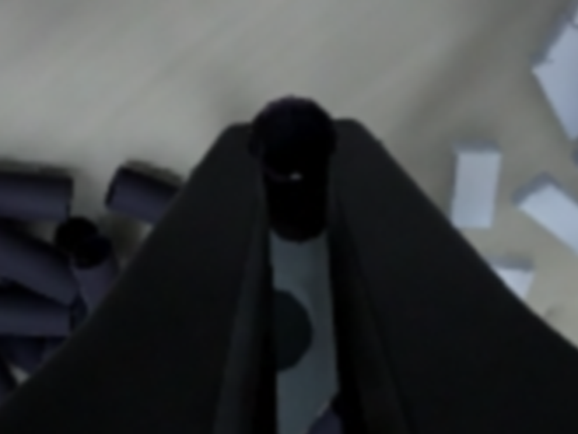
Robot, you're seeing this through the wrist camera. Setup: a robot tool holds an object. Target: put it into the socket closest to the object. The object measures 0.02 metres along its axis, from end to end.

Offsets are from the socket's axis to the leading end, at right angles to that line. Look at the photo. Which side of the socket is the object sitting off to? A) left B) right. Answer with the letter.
B
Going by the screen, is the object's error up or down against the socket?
The error is up on the screen.
